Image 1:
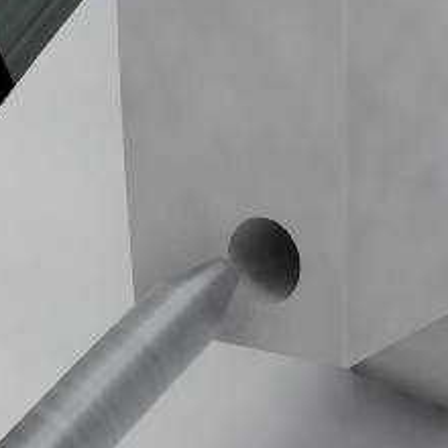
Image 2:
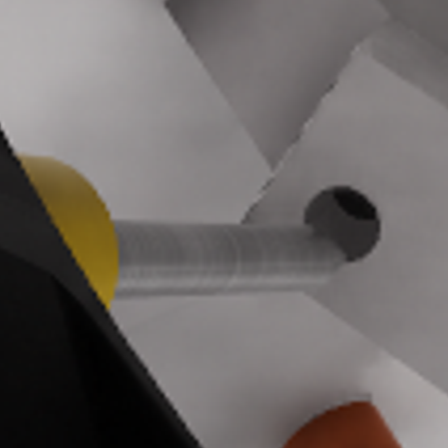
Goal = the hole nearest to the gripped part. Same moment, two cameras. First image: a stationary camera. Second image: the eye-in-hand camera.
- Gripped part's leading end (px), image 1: (227, 269)
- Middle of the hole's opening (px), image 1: (263, 260)
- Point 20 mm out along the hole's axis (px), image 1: (88, 326)
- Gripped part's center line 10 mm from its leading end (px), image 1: (149, 348)
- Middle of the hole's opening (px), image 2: (341, 225)
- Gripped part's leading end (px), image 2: (332, 258)
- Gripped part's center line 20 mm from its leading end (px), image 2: (233, 258)
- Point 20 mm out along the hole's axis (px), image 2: (314, 269)
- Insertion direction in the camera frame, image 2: [0.30, 0.02, 0.95]
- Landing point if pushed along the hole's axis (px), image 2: (341, 244)
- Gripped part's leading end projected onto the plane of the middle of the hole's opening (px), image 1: (278, 251)
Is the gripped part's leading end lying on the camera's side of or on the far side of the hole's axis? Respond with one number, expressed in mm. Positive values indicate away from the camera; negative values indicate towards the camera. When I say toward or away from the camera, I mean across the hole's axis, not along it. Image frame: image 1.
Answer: -2
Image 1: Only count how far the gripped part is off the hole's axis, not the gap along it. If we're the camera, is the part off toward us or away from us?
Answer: toward us
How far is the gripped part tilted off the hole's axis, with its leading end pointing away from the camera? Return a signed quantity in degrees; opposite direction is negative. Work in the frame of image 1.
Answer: -7
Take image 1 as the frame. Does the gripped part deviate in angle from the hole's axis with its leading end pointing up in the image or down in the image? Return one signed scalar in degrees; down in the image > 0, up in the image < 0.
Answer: -20
